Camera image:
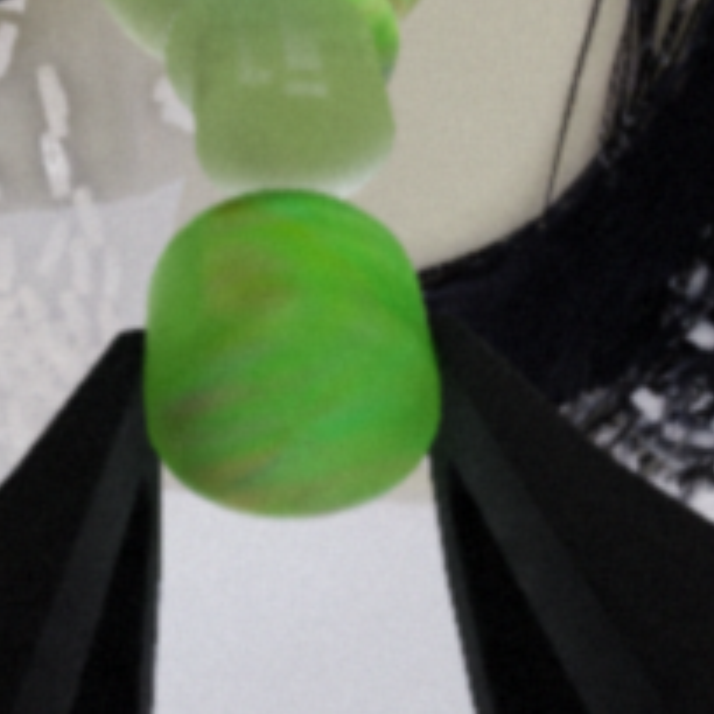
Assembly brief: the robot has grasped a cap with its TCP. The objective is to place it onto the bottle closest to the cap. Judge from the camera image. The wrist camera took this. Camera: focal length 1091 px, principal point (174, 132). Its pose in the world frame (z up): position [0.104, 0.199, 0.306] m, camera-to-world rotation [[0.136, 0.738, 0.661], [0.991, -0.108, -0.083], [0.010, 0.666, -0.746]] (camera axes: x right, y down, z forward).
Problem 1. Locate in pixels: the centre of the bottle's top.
(295, 141)
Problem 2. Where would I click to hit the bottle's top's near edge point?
(286, 63)
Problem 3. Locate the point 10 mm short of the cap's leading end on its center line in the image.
(286, 358)
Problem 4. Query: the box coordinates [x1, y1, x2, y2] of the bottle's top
[195, 62, 395, 211]
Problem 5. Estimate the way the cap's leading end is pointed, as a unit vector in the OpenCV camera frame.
[0.03, -0.50, 0.87]
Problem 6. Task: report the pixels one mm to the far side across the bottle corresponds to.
6.1
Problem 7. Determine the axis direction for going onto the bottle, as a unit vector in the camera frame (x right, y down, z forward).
[-0.01, -0.67, 0.75]
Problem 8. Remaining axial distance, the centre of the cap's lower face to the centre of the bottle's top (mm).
18.9 mm
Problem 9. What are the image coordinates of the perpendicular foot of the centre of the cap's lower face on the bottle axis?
(311, 259)
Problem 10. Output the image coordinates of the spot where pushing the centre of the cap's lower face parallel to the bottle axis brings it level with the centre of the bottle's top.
(268, 180)
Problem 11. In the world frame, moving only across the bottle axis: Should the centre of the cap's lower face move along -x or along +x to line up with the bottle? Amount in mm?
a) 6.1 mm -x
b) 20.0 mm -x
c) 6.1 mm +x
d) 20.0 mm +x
a
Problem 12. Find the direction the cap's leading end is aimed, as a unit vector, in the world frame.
[0.21, 0.01, -0.98]
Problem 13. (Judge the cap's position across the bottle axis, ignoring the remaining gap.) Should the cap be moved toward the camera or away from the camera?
toward the camera
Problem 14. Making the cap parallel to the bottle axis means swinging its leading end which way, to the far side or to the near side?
Near side
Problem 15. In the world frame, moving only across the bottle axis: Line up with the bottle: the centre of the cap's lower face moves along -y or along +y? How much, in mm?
3.7 mm +y
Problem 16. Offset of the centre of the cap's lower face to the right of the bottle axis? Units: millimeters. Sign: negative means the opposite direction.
-3.8
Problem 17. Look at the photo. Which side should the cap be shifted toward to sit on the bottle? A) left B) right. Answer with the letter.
B
